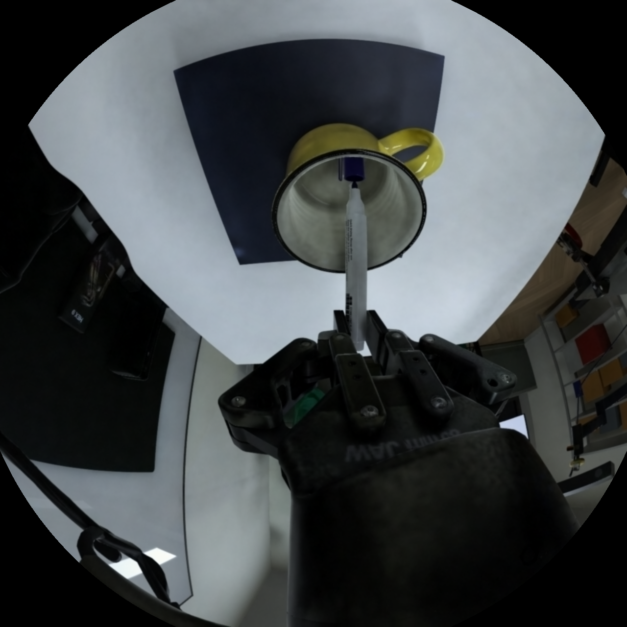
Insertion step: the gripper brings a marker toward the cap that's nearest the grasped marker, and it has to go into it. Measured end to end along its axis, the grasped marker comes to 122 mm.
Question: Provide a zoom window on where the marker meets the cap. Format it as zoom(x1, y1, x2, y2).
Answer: zoom(330, 120, 430, 220)
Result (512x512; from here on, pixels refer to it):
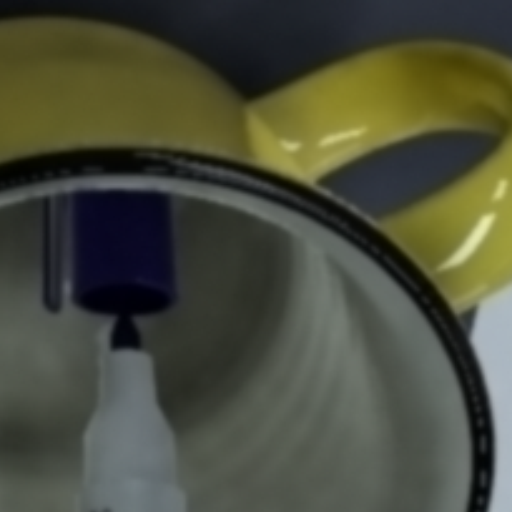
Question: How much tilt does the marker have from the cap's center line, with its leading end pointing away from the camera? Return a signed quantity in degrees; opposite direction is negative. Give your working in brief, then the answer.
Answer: Leading end at [124, 314]
30 mm back along its center line: [131, 506]
If it were straight, that would be at [128, 511]
The difference has a component of 4.0 px toward the camera
At about 1.5 px/mm, that's 4.0 / 1.5 = 2.7 mm
Its back end leans asin(2.7 / 30) = 5° that way, so its leading end points away from the camera
=> +5
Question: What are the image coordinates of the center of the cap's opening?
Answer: [124, 300]
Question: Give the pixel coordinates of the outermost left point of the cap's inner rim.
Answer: [78, 300]
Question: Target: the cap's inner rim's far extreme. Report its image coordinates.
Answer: [125, 316]
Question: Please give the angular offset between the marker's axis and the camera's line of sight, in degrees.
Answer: 63 deg
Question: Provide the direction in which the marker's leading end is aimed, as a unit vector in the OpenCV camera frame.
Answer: [0.01, -1.00, -0.10]
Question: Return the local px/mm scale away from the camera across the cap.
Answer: 2.5
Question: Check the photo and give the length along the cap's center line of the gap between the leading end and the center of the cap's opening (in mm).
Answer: 3.0 mm
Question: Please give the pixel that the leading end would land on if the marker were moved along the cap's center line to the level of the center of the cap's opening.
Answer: [123, 295]
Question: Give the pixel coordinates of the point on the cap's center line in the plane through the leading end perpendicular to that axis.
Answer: [125, 318]
